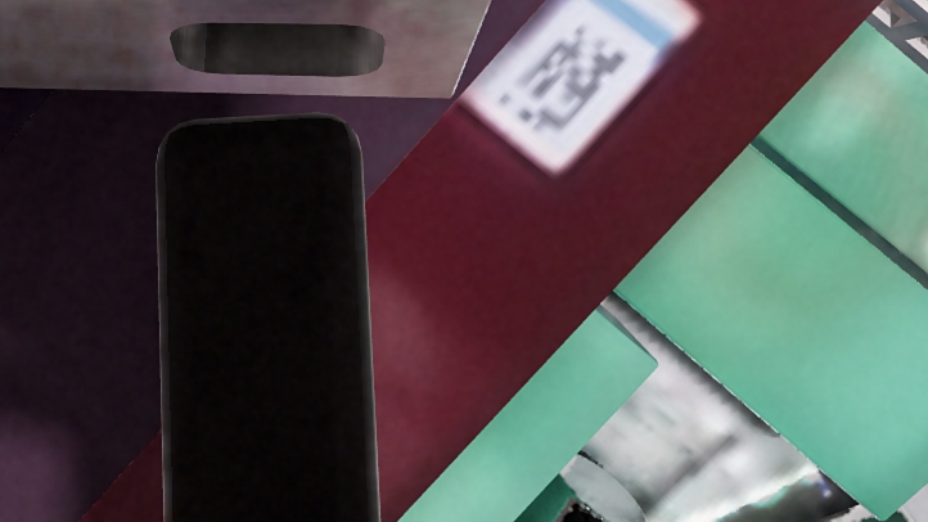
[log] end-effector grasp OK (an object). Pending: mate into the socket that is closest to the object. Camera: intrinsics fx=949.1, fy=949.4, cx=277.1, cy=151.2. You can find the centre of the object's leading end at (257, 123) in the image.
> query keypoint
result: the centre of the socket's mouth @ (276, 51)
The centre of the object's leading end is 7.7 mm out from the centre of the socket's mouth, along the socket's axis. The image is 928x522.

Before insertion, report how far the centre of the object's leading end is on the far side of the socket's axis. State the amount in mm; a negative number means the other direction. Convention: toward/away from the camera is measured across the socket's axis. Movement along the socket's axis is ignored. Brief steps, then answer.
Leading end at (257, 123), socket at (276, 51)
Gap along the axis ≈ 7.7 mm
Pushed straight in, it lands at (260, 61)
Its miss has a component of 11.4 px away from the camera
Scale that way ≈ 2.83 px/mm
Offset = 11.4 / 2.83 = 4.0 mm
Final answer: 4.0
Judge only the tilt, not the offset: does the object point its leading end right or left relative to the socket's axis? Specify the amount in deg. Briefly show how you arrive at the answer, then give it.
Leading end at (257, 123)
30 mm back along its center line: (267, 387)
If it were straight, that would be at (244, 387)
The difference has a component of 23.3 px right
At about 9.07 px/mm, that's 23.3 / 9.07 = 2.6 mm
Its tail end leans asin(2.6 / 30) = 5° that way, so its leading end points left
Final answer: left, 5°
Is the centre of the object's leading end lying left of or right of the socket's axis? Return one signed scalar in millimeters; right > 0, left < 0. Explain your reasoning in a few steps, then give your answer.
Leading end at (257, 123), socket at (276, 51)
Gap along the axis ≈ 7.7 mm
Pushed straight in, it lands at (260, 61)
Its miss has a component of 15.5 px left
Scale that way ≈ 8.53 px/mm
Offset = 15.5 / 8.53 = 1.8 mm
Final answer: -1.8
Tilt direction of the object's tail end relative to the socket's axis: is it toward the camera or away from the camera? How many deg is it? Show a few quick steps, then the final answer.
If it were straight, the object would be seen about 75° from end-on
It's seen about 76° from end-on
Its tail end leans 76 - 75 = 1° away from the camera, so its leading end points toward the camera
Final answer: away, 1°
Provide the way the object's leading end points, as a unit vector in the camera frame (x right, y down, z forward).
[-0.04, -0.97, 0.22]
